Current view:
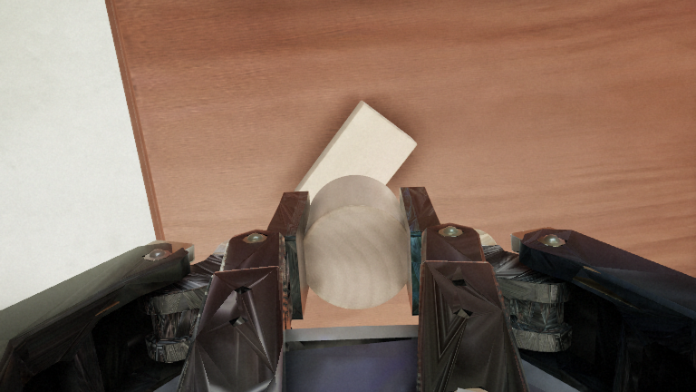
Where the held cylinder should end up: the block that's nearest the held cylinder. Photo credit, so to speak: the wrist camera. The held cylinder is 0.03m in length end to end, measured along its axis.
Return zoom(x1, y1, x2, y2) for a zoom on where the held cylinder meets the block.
zoom(190, 50, 510, 370)
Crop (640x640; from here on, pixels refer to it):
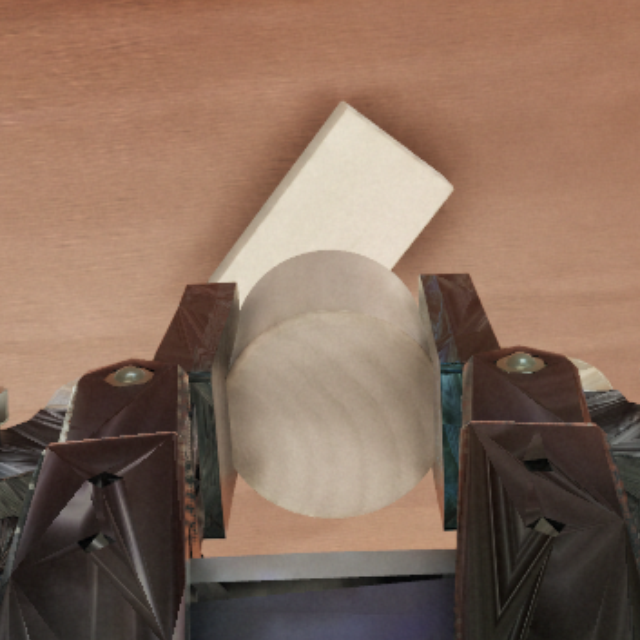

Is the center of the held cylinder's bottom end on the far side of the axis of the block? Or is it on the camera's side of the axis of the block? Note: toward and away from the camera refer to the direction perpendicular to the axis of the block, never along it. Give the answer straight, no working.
Camera's side

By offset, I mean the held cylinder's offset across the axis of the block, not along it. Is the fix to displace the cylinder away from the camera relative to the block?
Yes

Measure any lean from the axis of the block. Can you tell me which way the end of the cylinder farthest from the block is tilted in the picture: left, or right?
Left

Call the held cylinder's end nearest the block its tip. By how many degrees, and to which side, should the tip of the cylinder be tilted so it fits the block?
4° to the left
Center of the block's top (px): (316, 261)
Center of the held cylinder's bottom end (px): (329, 339)
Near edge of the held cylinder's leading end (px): (308, 250)
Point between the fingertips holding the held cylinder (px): (331, 342)
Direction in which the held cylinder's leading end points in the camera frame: [0.01, -0.29, 0.96]
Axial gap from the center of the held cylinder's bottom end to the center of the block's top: 64.8 mm
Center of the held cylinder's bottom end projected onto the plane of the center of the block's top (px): (305, 234)
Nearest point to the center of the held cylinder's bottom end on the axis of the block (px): (344, 375)
